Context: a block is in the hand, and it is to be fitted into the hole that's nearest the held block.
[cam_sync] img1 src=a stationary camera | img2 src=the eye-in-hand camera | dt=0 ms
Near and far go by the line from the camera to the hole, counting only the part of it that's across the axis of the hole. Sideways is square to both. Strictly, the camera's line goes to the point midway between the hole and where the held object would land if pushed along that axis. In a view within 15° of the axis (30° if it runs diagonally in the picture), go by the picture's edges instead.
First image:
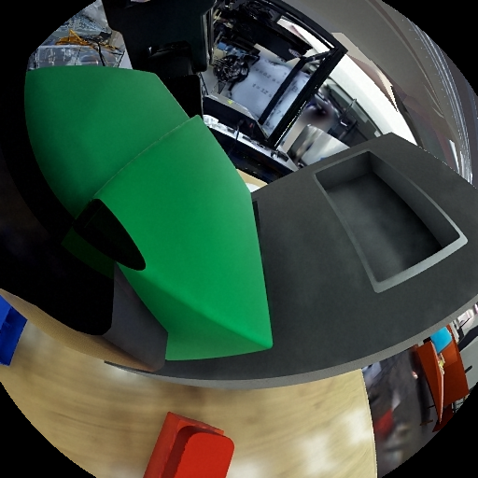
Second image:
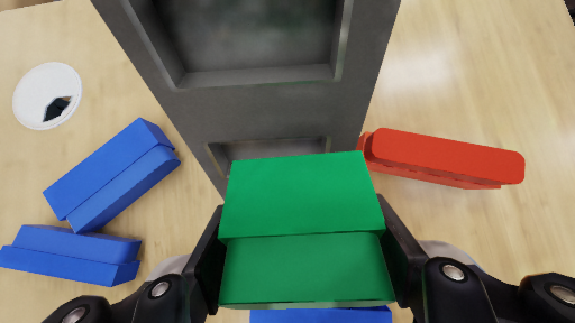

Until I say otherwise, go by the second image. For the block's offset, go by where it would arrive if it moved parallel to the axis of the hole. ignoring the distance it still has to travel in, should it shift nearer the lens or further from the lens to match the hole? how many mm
further from the lens, 9.4 mm
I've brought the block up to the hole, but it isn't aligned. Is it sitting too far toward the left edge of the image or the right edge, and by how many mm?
The right edge, 16.0 mm
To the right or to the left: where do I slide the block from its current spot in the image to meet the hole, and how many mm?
To the left, 16.0 mm
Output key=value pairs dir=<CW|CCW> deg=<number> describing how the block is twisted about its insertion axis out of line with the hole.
dir=CCW deg=3
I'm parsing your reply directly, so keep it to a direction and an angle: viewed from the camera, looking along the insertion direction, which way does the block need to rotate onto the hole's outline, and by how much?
clockwise 3°
